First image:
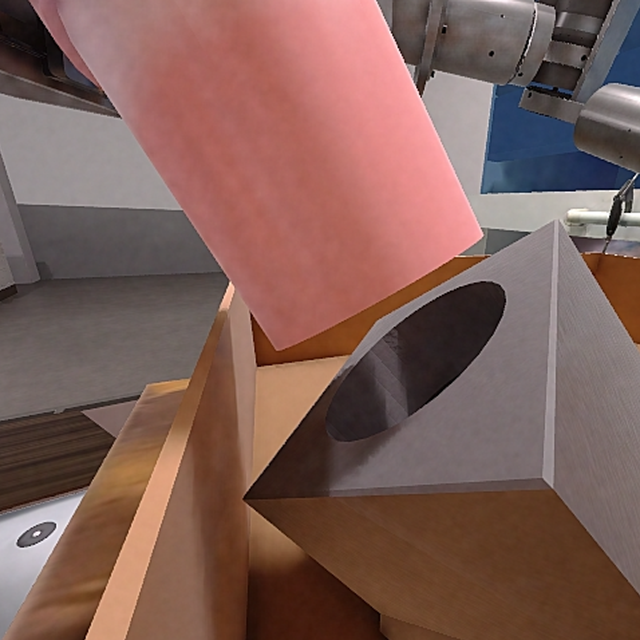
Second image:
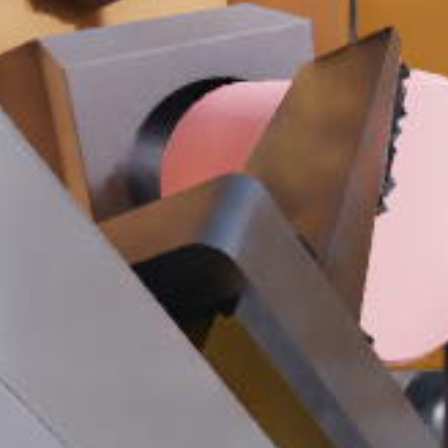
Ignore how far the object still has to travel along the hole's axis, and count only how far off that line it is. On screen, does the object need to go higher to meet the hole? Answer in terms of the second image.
No
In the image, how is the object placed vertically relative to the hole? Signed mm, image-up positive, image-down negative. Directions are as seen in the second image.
+1.8 mm
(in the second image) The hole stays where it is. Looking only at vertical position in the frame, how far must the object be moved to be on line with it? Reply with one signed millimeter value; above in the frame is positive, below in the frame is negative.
-1.8 mm
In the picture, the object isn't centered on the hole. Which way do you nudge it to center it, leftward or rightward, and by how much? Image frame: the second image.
Leftward, 3.7 mm
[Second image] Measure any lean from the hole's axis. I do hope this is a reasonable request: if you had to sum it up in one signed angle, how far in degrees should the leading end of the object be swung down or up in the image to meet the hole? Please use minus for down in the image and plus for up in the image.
+11°
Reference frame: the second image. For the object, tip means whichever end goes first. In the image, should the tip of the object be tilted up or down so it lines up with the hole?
up
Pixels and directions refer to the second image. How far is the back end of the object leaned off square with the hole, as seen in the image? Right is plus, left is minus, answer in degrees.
4°
